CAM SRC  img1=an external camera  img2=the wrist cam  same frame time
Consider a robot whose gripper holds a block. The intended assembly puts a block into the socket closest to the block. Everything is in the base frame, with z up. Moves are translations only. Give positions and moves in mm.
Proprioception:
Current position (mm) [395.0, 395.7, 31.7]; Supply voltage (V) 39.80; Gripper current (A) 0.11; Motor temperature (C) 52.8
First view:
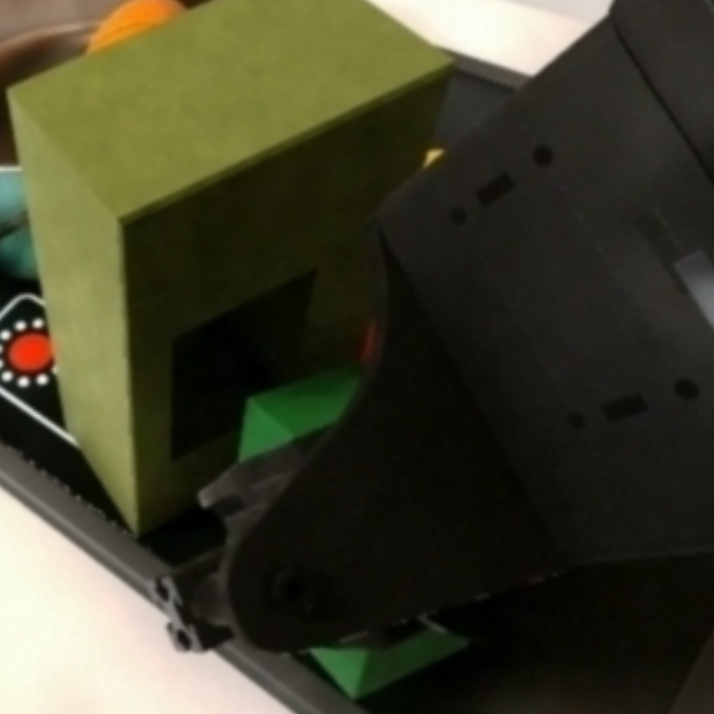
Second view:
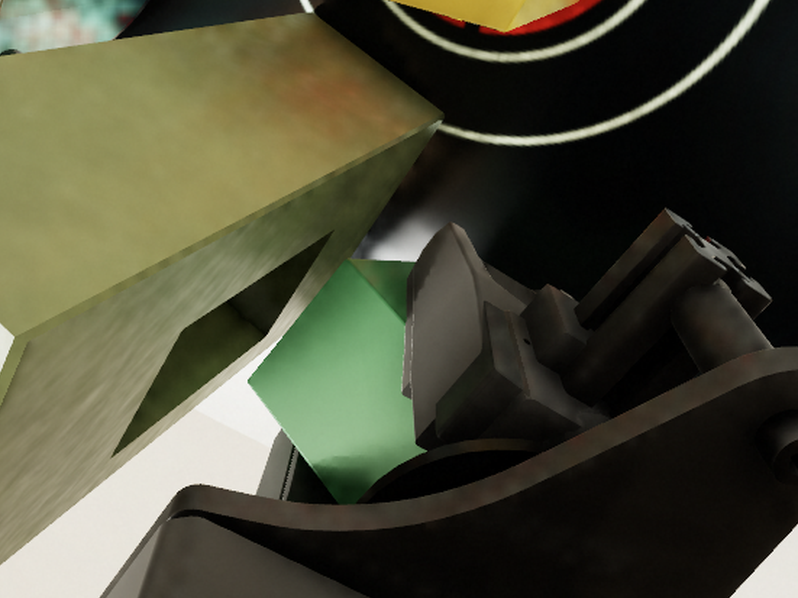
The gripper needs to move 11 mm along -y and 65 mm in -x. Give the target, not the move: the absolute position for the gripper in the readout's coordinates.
[330.0, 384.7, 31.7]
